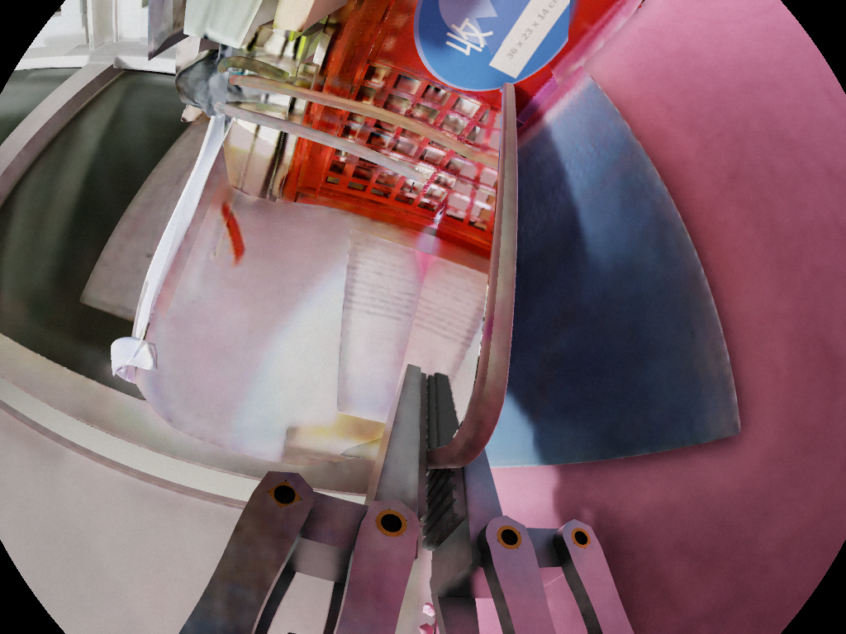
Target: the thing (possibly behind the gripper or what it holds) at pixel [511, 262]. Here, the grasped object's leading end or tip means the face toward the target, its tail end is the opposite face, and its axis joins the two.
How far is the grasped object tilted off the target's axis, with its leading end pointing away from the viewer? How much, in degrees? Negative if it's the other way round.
-13
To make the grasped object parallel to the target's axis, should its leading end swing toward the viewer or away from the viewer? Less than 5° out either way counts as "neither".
away
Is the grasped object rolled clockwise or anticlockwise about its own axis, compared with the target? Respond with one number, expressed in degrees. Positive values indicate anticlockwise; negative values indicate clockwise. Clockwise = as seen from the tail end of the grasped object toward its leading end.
1
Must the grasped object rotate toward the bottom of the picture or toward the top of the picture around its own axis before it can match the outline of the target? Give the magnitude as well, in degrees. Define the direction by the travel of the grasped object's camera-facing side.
down, 1°
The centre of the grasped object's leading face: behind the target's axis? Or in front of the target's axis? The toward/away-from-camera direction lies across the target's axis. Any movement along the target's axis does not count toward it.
behind
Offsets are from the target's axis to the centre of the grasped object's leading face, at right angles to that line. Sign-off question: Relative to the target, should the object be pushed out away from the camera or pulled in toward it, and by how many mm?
In toward the camera, 7.5 mm
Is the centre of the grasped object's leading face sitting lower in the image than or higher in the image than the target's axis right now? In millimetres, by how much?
lower, 8.3 mm
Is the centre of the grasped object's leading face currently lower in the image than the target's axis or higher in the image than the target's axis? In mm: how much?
lower, 8.3 mm
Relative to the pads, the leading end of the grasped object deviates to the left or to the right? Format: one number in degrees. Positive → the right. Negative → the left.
90
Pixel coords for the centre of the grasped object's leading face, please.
[458, 259]
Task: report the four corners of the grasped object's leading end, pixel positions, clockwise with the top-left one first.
[515, 78], [500, 466], [387, 470], [447, 215]
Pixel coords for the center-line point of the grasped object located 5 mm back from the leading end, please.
[448, 256]
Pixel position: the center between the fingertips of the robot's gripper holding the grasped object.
[426, 402]
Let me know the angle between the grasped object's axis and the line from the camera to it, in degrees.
80°
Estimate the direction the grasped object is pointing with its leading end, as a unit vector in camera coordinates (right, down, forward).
[0.94, 0.30, 0.14]
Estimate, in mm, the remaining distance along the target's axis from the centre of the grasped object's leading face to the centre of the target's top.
23.4 mm
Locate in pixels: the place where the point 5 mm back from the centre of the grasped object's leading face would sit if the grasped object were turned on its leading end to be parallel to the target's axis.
[449, 256]
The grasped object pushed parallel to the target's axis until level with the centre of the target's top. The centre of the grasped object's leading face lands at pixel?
[497, 274]
